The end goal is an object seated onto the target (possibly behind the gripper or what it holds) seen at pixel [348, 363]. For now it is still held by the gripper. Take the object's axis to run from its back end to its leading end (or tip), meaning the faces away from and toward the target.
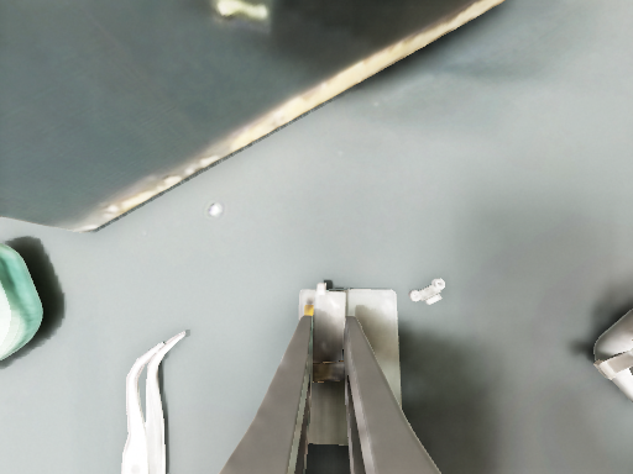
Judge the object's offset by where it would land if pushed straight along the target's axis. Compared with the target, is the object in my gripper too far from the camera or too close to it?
It's too close to the camera.
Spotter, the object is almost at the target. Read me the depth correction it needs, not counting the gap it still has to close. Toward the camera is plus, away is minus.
-11.0 mm
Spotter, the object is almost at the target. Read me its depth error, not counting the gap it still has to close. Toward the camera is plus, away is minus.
+11.0 mm
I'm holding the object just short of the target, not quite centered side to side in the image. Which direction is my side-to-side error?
Leftward.
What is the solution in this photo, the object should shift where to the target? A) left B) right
B
